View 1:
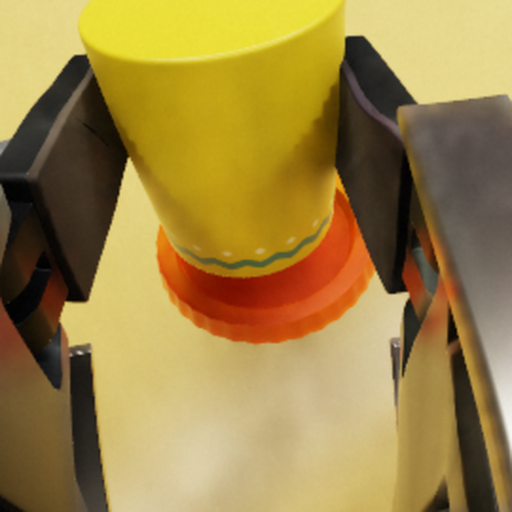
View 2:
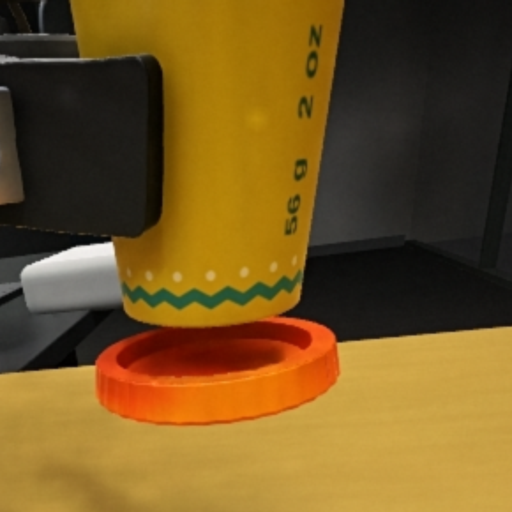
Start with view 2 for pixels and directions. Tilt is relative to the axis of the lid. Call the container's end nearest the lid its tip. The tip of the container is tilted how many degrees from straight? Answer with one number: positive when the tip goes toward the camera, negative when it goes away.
-3.2°
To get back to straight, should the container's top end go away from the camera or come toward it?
Away
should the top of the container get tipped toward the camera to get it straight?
no
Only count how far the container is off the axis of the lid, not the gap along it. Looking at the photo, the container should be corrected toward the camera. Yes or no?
Yes
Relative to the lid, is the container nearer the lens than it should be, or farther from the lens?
Farther
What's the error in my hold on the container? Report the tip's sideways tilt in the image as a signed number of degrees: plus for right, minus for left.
-3.0°
